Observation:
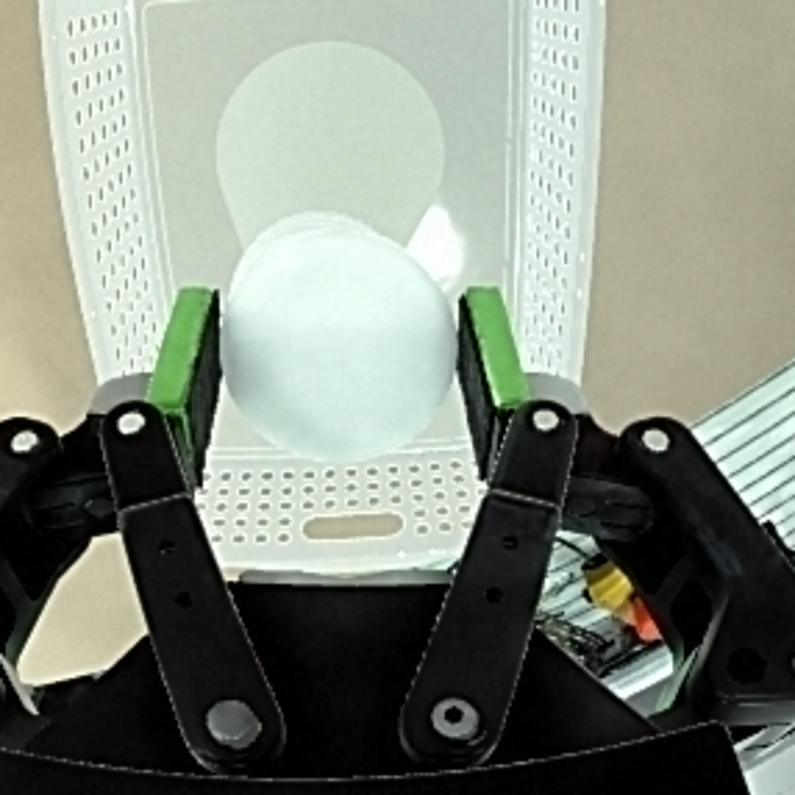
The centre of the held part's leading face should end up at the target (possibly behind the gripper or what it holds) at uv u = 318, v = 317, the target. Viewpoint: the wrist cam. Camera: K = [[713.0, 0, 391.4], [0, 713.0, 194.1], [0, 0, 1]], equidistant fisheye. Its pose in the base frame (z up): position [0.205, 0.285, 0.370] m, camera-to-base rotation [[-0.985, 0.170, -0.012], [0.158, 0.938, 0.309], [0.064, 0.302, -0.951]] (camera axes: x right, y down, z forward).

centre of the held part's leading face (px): (338, 339)
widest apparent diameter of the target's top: 183 px
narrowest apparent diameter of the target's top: 162 px
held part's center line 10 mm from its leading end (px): (338, 348)
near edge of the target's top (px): (321, 230)
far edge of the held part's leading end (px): (334, 445)
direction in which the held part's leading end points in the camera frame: [-0.07, 0.00, 1.00]
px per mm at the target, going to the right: 4.1
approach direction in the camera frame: [-0.06, -0.30, 0.95]
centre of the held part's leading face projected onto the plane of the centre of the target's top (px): (339, 319)
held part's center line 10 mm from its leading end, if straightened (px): (338, 361)

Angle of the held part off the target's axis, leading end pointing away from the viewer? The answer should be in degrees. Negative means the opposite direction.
+17

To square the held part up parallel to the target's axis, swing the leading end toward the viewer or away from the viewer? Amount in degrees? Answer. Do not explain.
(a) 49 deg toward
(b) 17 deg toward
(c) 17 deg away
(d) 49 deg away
b

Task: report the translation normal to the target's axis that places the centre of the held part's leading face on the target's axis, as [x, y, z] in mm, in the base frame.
[4.8, -1.5, 0.0]

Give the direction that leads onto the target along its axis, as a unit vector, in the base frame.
[0.00, 0.00, -1.00]

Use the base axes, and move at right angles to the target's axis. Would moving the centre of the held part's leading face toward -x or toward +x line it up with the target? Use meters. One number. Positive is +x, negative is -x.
+0.005

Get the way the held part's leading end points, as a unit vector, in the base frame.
[0.05, 0.30, -0.95]

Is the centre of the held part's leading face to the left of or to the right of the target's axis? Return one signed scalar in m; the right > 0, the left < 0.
+0.005

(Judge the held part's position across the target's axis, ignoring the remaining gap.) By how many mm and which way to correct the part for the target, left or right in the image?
5 mm left

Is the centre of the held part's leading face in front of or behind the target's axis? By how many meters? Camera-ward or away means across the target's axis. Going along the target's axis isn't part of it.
0.000 m
